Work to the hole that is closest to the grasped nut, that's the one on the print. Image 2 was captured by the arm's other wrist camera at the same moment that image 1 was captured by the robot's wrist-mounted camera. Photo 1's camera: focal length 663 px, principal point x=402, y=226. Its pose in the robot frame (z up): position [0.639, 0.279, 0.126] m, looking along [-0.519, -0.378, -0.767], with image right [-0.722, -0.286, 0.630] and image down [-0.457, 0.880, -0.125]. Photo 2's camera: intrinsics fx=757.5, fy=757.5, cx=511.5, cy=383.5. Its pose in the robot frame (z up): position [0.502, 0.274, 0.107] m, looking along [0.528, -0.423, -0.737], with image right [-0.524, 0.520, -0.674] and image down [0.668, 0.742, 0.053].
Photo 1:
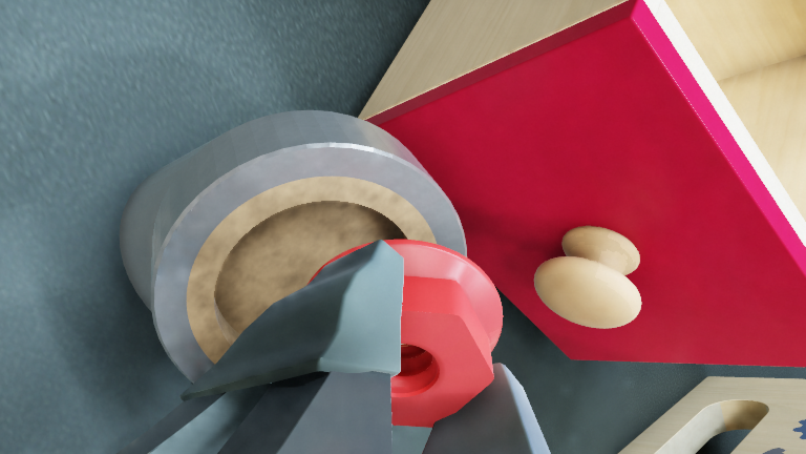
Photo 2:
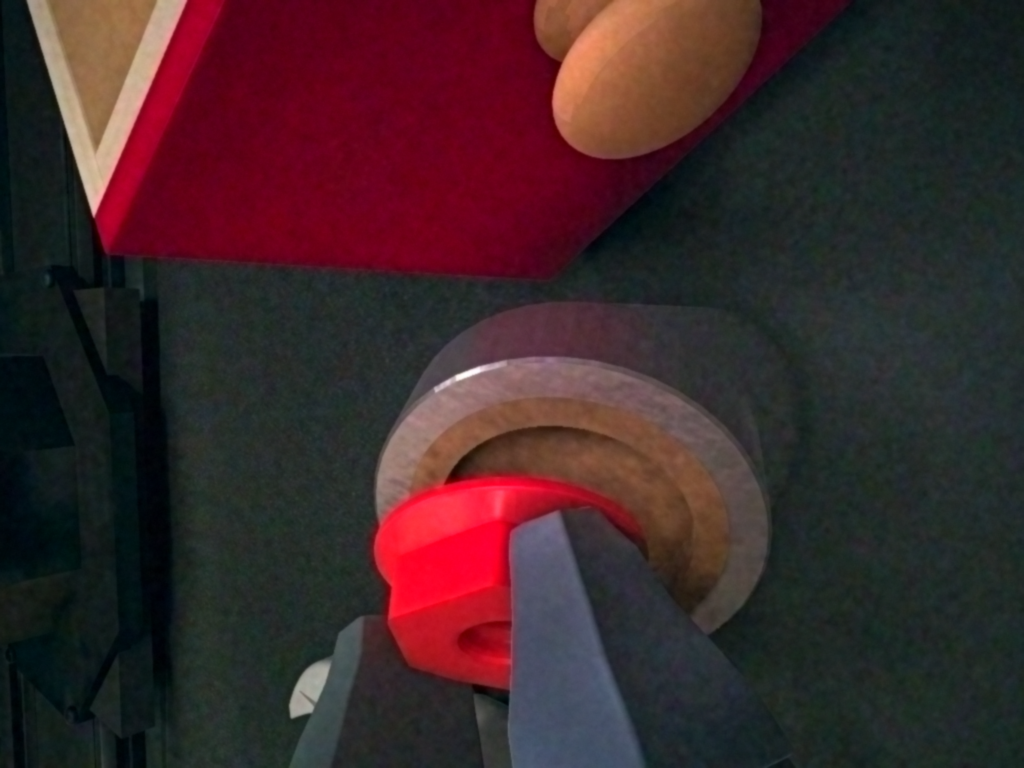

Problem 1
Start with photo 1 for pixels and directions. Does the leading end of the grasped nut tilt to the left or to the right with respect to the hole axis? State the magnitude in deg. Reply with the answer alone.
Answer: 19° right

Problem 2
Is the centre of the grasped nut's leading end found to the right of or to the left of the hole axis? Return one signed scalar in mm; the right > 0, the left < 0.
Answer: 11.8

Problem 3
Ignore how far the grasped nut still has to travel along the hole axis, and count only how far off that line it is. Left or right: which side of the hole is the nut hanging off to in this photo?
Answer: right

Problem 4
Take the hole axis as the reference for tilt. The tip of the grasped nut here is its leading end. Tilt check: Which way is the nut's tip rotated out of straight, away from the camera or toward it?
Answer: The tip is rotated 2° toward the camera.

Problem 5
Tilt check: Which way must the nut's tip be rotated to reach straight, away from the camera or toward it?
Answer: The tip must be rotated 2° away from the camera.

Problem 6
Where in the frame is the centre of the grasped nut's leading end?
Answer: x=400, y=318

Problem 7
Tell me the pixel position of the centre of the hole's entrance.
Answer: x=320, y=293

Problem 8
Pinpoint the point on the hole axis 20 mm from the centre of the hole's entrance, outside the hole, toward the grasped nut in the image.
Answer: x=343, y=357

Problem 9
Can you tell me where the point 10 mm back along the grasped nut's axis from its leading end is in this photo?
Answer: x=400, y=360

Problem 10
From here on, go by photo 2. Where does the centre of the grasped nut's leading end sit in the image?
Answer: x=511, y=552

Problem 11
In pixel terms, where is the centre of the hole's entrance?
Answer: x=563, y=532

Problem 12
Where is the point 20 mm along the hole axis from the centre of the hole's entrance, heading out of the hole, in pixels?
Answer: x=544, y=632

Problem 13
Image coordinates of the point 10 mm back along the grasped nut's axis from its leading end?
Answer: x=510, y=624

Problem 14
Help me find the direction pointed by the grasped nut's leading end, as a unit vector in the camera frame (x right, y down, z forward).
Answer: [0.02, -0.74, 0.67]

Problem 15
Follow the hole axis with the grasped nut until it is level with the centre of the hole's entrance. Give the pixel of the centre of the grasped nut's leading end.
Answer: x=532, y=475

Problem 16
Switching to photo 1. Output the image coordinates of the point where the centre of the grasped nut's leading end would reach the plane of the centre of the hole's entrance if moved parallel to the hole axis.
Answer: x=375, y=269
